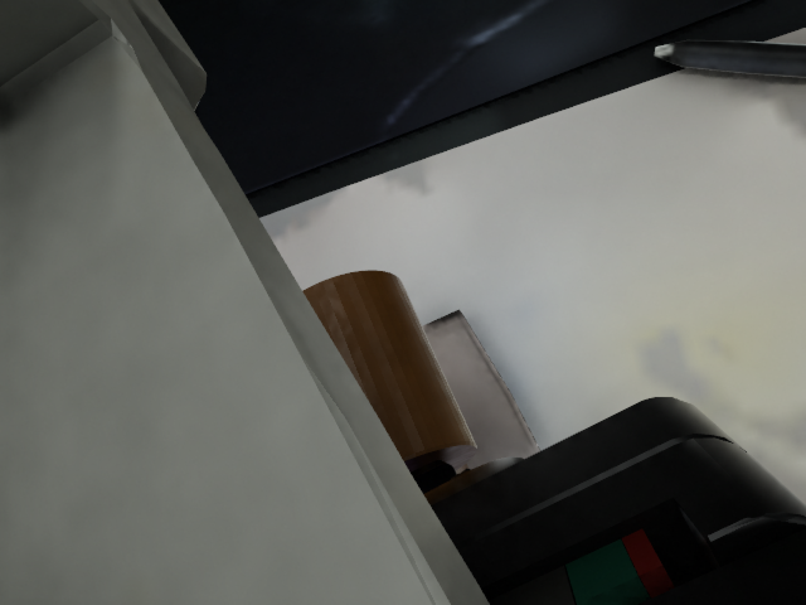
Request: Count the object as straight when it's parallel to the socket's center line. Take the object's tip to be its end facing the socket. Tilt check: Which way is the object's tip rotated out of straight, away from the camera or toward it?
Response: The tip is rotated 2.9° toward the camera.

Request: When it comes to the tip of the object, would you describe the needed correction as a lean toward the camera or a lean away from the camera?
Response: Away

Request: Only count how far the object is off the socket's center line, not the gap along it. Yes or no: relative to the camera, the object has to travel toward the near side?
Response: No

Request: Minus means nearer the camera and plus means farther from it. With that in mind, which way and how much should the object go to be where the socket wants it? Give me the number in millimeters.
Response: +1.9 mm

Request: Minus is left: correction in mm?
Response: -3.6 mm

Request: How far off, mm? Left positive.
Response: -3.6 mm

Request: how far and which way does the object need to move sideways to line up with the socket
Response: 3.6 mm left
